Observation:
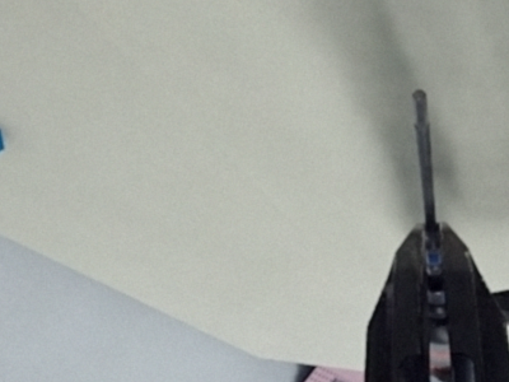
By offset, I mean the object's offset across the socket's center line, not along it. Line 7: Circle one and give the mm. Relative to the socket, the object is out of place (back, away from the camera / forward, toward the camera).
Back, away from the camera, 4.3 mm

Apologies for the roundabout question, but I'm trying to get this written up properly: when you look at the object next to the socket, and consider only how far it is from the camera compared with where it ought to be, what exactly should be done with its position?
Move it closer to the camera
